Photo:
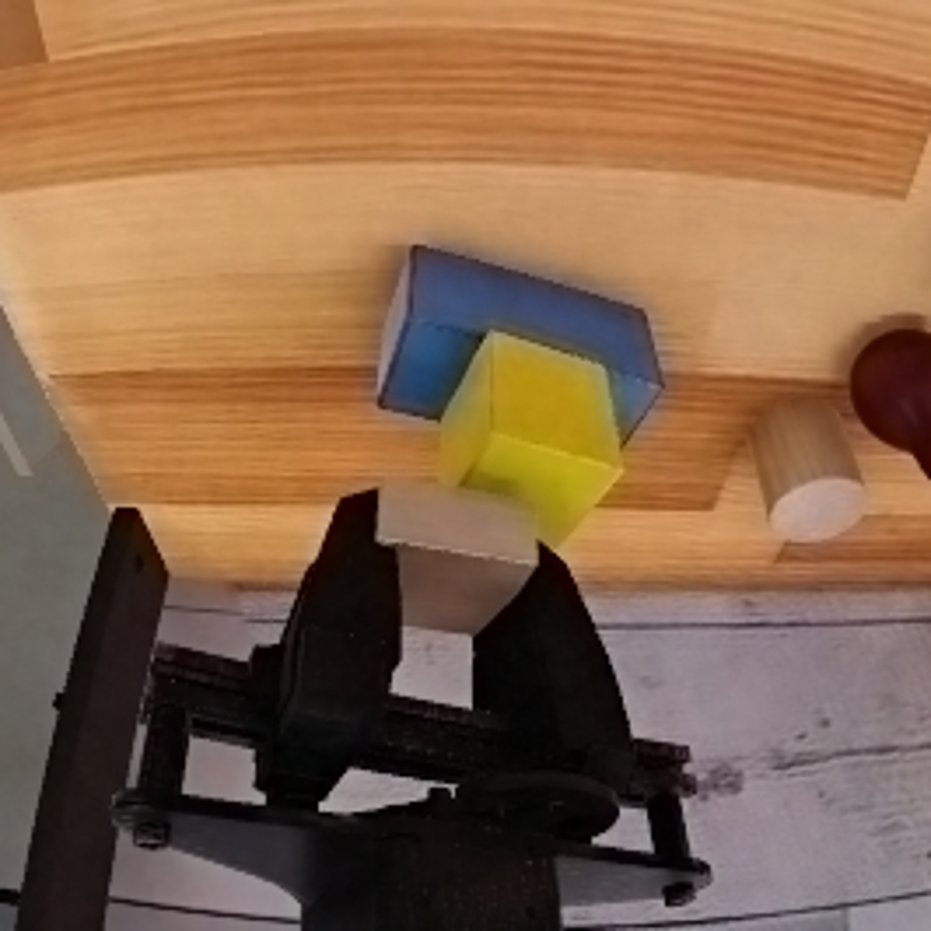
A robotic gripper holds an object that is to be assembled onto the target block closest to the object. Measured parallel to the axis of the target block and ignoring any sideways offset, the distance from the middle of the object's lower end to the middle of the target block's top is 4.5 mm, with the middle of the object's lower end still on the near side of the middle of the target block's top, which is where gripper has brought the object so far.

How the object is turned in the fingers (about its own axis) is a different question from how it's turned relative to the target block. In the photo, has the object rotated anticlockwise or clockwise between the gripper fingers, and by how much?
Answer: It has rotated 9° anticlockwise between the fingers.

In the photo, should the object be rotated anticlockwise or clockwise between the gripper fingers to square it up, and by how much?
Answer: It should be rotated 9° clockwise between the fingers.

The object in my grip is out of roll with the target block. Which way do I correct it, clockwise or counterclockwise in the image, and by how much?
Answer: Clockwise, by 7°.

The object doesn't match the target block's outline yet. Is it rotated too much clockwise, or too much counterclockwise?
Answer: It's rotated too much counterclockwise.

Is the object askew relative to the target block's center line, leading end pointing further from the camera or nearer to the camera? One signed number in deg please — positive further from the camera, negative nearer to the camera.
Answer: -1

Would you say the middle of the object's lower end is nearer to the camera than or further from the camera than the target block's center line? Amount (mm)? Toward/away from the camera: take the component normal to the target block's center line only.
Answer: 5 mm further

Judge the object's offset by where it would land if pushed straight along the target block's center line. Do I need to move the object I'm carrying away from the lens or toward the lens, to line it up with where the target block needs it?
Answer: I need to move it toward the lens.

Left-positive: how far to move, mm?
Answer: -17 mm
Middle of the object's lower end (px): (441, 530)
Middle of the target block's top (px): (528, 497)
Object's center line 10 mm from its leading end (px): (440, 573)
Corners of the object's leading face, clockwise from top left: (382, 472), (536, 499), (491, 579), (357, 558)
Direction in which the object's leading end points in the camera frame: [0.02, -0.81, 0.58]
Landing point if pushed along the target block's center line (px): (442, 512)
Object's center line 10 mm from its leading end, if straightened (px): (440, 572)
